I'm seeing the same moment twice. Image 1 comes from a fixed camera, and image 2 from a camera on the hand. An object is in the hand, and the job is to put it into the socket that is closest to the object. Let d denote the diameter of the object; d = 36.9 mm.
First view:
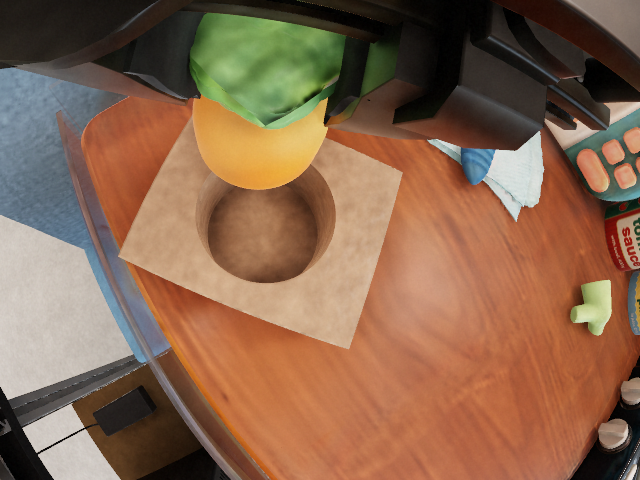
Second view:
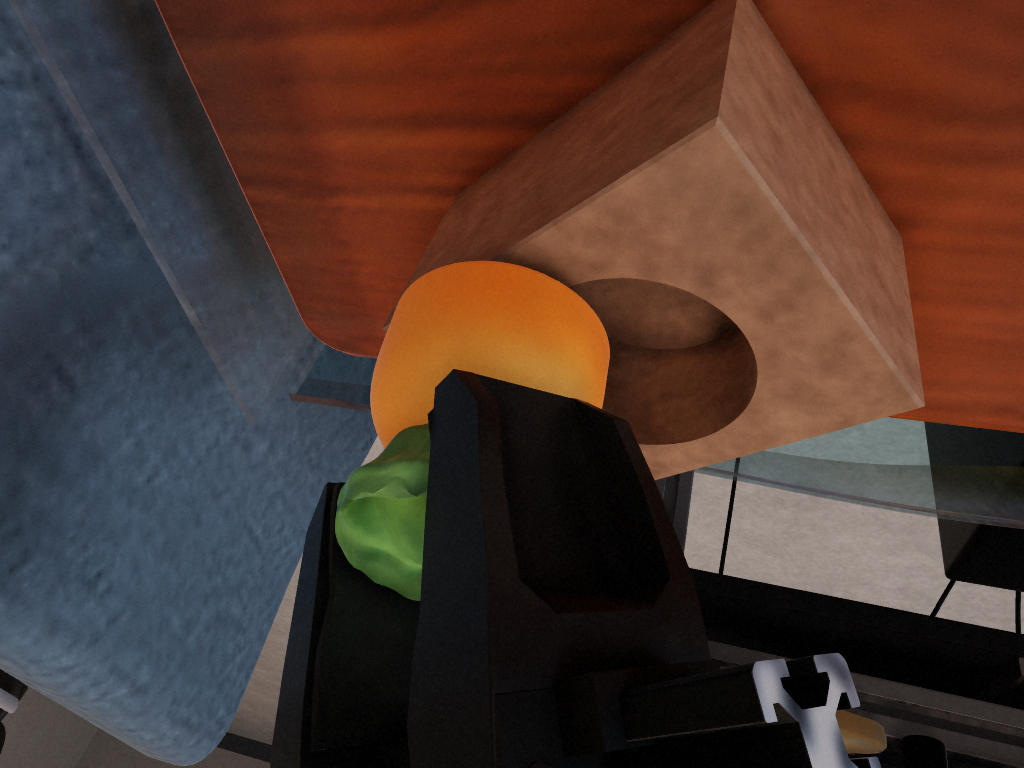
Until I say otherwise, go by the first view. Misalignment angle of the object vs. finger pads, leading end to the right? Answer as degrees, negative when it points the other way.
-2
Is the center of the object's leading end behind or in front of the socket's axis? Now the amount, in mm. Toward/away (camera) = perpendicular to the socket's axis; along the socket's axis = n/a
behind, 23.0 mm
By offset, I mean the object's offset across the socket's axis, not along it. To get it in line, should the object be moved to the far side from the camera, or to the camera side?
To the camera side, 23.0 mm.
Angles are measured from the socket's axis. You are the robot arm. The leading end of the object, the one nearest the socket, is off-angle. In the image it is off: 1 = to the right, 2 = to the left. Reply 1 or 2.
2
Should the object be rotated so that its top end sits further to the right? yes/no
no
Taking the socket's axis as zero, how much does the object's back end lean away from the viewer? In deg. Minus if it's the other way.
-5
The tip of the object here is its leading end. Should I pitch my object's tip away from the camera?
No.
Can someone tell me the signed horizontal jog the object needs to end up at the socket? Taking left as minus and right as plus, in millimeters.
+4.7 mm
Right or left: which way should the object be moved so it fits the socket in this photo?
right
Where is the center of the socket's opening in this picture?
(266, 211)
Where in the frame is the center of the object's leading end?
(258, 132)
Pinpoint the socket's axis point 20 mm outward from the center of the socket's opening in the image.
(270, 185)
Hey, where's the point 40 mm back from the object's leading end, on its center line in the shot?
(273, 43)
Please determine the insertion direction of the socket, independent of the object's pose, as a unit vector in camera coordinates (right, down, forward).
[-0.21, 0.21, 0.96]
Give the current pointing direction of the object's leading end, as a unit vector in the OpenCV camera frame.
[-0.24, 0.12, 0.96]
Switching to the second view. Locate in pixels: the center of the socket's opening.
(632, 370)
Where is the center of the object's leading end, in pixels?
(502, 339)
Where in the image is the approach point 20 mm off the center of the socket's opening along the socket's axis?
(613, 461)
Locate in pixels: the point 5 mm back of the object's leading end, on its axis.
(496, 361)
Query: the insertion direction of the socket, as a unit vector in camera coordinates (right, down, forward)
[0.26, -0.73, 0.63]
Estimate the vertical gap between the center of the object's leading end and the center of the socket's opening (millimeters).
4.9 mm
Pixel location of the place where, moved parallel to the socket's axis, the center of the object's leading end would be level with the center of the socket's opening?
(509, 320)
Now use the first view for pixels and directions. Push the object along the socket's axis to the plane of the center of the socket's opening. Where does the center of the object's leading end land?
(257, 140)
